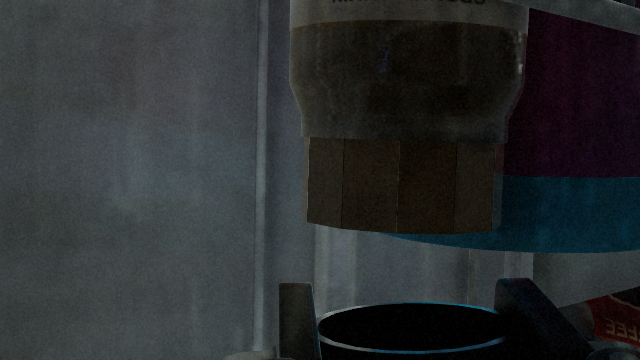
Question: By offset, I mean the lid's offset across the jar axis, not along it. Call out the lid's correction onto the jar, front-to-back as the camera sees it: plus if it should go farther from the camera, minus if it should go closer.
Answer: -8.5 mm

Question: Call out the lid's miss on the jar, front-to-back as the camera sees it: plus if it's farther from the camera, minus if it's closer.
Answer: +8.5 mm

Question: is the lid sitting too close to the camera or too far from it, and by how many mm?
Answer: too far from the camera, 8.5 mm

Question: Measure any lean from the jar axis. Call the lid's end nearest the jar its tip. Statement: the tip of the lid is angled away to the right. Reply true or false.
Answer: false

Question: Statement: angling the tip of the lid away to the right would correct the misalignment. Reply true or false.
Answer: true

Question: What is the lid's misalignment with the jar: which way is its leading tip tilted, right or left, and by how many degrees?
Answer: Left, 4 degrees

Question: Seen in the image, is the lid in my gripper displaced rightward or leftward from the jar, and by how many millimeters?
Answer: Rightward, 3.3 mm
